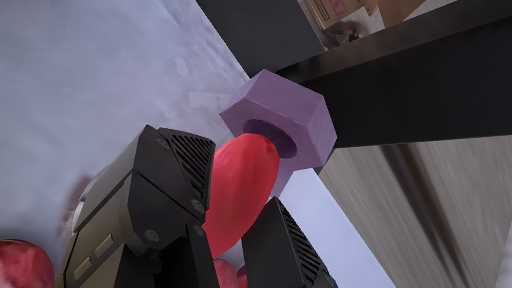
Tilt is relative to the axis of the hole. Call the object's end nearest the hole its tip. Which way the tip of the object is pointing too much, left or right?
It points too much to the right.
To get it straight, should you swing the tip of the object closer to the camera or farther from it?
farther
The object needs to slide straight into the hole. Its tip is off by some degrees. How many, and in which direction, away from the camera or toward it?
13 degrees, toward the camera.
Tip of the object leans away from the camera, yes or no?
No
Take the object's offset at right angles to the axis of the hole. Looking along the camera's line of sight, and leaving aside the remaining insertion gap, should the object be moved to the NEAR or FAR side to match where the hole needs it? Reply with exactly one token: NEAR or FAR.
FAR
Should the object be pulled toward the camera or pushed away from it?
pushed
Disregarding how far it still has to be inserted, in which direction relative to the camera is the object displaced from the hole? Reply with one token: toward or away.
toward
